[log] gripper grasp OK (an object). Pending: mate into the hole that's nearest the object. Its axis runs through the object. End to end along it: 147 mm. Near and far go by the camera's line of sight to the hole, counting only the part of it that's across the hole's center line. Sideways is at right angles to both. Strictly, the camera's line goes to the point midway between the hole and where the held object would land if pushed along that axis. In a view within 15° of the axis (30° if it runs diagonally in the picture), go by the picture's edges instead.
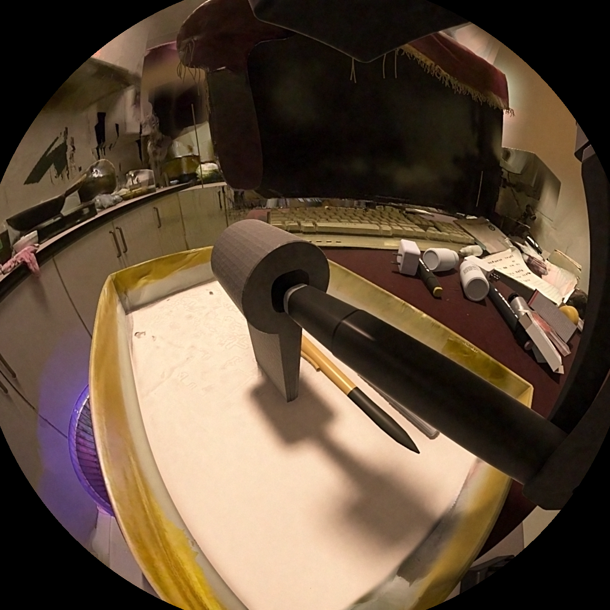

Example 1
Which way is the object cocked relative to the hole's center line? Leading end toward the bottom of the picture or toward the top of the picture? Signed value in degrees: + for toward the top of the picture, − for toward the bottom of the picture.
-5

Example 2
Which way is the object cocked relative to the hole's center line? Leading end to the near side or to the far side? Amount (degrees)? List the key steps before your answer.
If it were straight, the object would be seen about 46° from end-on
It's seen about 49° from end-on
Its back end leans 49 - 46 = 3° to the far side, so its leading end points to the near side
=> Near side, 3°

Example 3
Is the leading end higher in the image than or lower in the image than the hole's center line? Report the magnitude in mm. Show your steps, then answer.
Leading end at (294, 297), hole at (291, 291)
Gap along the axis ≈ 2.3 mm
Pushed straight in, it lands at (291, 295)
Its miss has a component of 2.8 px toward the bottom of the picture
Scale that way ≈ 2.7 px/mm
Offset = 2.8 / 2.7 = 1.0 mm
=> Lower, 1.0 mm

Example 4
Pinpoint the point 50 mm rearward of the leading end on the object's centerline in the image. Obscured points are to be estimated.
(417, 377)

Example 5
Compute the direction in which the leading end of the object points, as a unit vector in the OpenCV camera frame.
[-0.66, -0.43, 0.61]

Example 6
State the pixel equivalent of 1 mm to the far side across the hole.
1.9

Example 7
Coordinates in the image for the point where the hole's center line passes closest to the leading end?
(294, 294)

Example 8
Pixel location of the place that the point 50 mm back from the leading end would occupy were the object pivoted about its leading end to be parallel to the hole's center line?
(407, 389)
